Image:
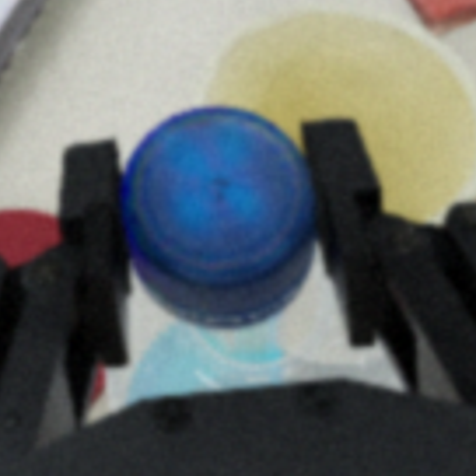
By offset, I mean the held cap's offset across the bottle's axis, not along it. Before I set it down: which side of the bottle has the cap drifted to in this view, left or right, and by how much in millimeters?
Left, 5.0 millimeters

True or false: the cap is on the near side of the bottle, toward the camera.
True
